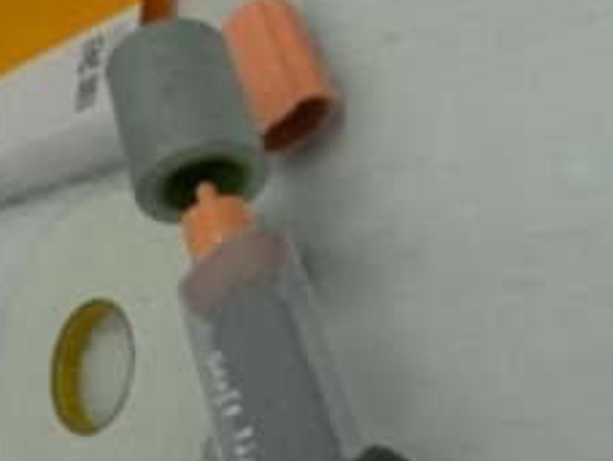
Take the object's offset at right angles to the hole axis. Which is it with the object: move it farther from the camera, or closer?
Move it farther from the camera, 7.1 mm.

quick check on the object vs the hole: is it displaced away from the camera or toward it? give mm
toward the camera, 7.1 mm

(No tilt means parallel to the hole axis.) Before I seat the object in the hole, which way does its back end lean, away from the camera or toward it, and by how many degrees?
Away from the camera, by 2.0 degrees.
